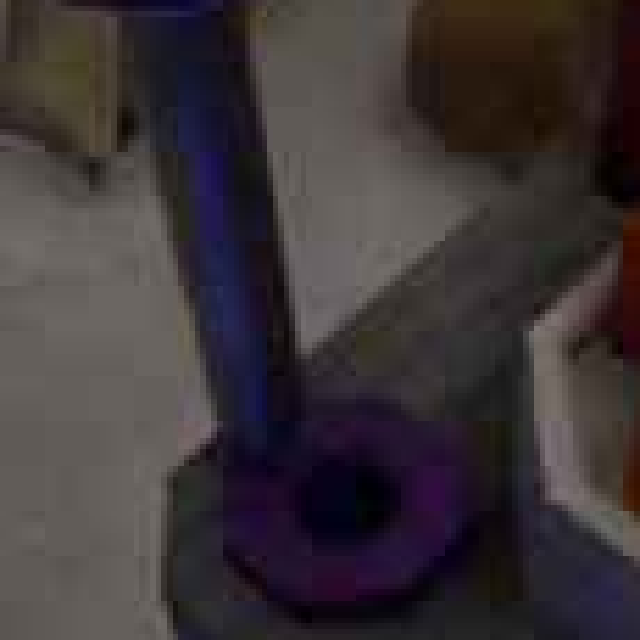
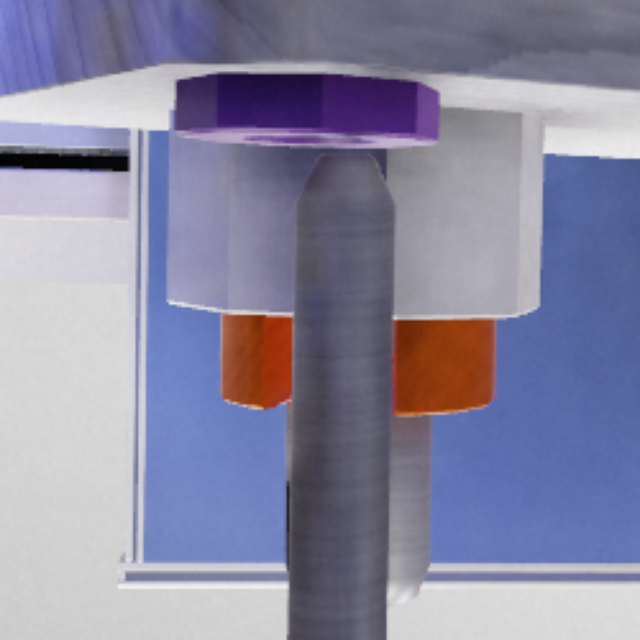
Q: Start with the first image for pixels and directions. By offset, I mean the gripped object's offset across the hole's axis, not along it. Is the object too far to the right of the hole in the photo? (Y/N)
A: N
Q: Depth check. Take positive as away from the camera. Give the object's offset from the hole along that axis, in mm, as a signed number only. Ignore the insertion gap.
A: +5
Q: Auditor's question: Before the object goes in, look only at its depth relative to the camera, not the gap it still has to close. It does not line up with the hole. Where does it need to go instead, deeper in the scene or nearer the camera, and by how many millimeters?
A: Nearer the camera, 5 mm
